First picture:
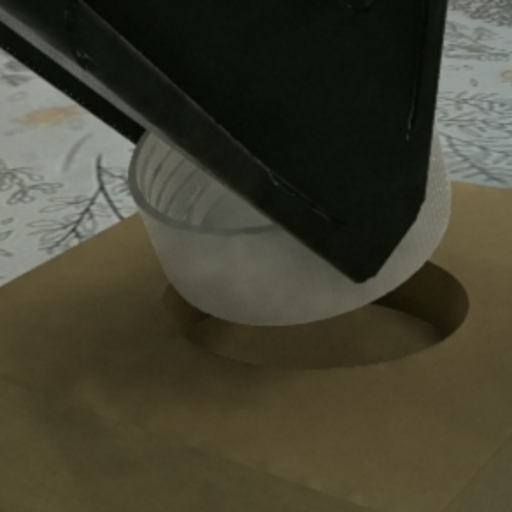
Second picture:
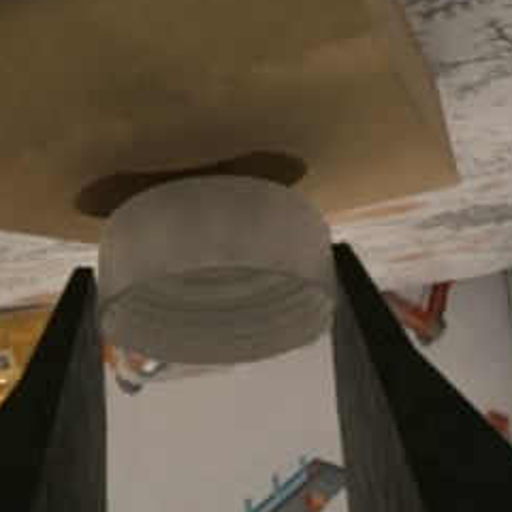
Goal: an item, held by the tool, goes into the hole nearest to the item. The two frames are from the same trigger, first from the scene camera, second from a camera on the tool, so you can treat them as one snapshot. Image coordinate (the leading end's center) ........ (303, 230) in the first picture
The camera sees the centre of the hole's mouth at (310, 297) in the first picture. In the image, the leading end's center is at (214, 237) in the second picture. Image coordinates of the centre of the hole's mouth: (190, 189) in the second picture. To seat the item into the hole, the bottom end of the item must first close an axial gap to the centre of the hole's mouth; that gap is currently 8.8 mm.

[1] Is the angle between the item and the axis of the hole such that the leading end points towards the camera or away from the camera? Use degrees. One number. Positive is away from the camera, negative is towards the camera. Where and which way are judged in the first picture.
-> +16
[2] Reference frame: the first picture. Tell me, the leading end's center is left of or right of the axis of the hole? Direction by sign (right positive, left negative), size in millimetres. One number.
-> -0.7
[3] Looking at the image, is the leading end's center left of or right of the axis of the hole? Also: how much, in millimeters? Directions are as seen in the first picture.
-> Left, 0.7 mm
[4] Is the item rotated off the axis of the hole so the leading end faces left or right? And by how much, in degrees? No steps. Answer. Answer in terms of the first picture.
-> Right, 13°
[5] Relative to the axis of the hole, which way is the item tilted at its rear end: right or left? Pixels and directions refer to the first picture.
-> Left
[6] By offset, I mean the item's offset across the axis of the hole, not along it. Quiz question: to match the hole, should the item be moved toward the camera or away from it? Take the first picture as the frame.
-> Toward it
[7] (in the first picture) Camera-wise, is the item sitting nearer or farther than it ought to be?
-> farther
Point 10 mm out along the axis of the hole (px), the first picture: (309, 230)
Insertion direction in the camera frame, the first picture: [0.10, 0.93, 0.35]
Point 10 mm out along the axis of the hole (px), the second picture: (199, 245)
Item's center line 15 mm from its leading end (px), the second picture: (218, 316)
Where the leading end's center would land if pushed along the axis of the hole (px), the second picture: (206, 188)
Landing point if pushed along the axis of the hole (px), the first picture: (305, 288)
